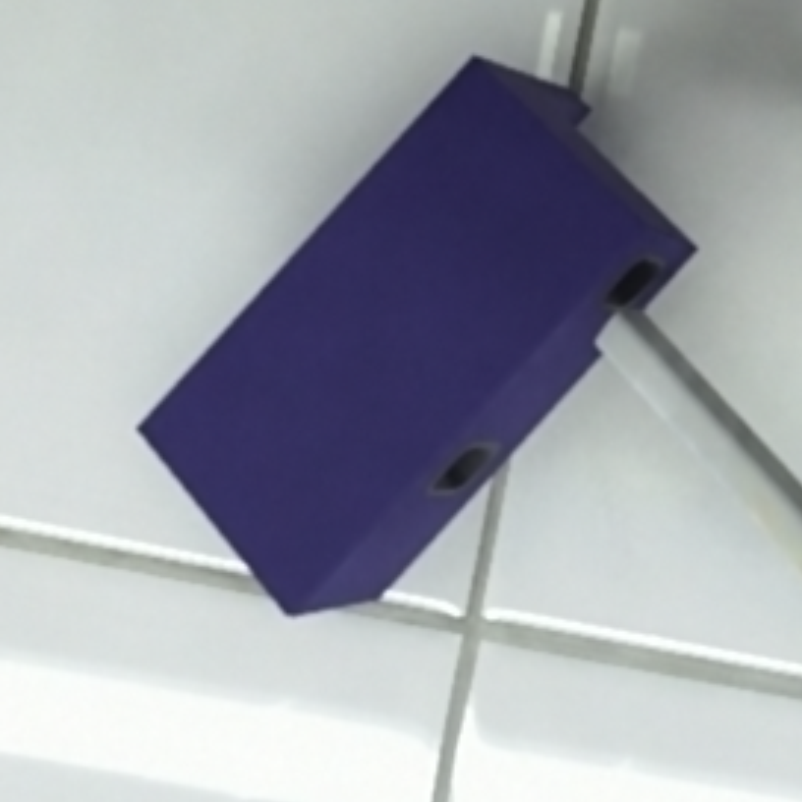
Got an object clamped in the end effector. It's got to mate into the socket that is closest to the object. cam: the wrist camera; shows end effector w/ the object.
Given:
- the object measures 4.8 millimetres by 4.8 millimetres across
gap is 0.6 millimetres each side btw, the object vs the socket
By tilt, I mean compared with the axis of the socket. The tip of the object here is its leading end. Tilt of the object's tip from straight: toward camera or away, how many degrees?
Away, 7°
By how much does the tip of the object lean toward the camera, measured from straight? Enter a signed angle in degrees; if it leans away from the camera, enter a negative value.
-7°
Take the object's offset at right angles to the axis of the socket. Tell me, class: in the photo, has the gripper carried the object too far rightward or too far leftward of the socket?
It has carried it too far leftward.
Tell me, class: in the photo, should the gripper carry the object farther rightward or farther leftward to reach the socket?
It should carry it farther rightward.
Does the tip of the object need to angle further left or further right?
Further left
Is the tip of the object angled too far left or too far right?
Too far right
